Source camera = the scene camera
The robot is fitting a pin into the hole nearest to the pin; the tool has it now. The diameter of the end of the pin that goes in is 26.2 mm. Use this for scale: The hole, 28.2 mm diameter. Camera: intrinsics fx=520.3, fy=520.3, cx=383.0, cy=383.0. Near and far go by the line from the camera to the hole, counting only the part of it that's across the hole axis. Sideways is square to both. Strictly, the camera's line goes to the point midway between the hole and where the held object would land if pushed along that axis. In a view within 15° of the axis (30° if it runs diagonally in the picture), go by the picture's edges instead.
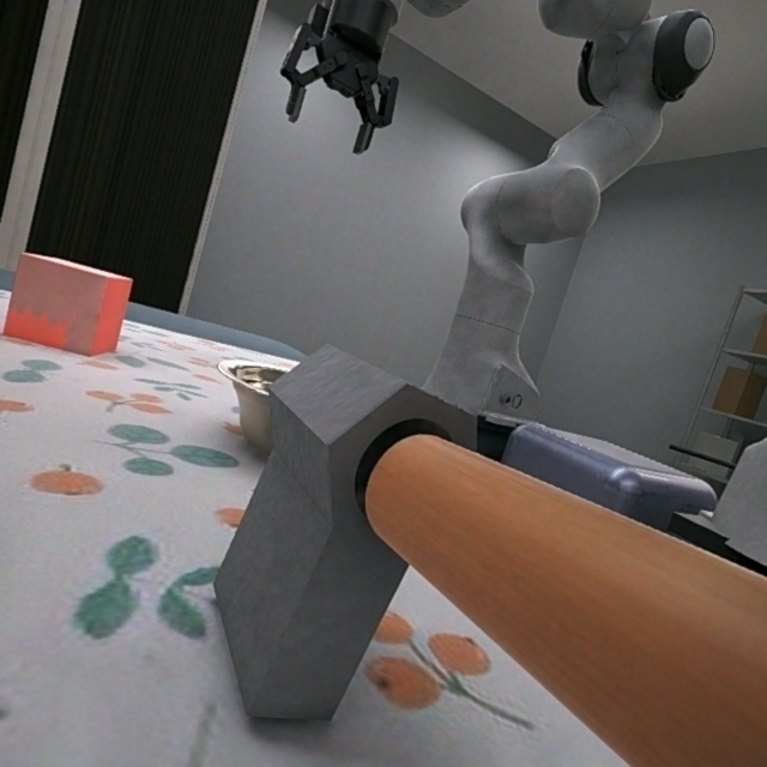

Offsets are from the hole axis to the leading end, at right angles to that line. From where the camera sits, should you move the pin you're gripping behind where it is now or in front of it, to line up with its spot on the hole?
Behind
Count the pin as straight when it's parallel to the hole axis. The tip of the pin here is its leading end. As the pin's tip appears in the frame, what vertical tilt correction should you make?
Tip tilted up
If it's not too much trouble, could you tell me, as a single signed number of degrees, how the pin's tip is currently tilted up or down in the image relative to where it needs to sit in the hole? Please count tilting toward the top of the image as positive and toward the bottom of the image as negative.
-4°
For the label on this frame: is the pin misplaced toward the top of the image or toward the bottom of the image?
Bottom
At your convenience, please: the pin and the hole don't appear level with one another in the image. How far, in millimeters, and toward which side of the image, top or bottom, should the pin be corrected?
Toward the top, 1.7 mm
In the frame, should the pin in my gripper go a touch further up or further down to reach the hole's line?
up
